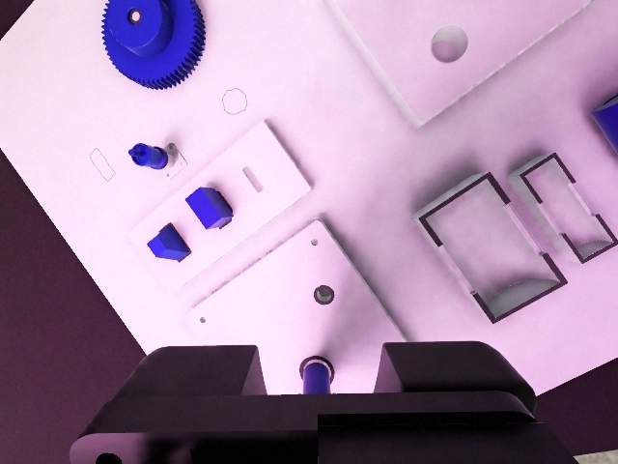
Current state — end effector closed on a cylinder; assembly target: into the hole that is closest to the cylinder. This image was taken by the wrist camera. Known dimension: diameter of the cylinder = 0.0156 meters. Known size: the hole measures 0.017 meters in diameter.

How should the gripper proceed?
Tilt the cylinder's rear end 9° to the left, pivoting on its leading end. Shift the cylinder 0.19 cm away from the viewer. Then slide it straight in.
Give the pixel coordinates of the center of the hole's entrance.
(317, 372)
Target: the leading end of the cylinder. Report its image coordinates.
(316, 373)
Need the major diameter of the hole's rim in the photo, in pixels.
28
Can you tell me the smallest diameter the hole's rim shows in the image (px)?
25
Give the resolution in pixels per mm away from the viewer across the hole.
1.5
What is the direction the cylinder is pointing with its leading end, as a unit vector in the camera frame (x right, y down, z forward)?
[0.00, -0.16, 0.99]
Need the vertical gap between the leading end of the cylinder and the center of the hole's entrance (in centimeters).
0.41
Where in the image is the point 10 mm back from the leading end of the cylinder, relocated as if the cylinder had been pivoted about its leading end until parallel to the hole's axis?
(313, 384)
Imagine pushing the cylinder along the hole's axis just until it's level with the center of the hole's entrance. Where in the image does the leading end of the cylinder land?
(316, 369)
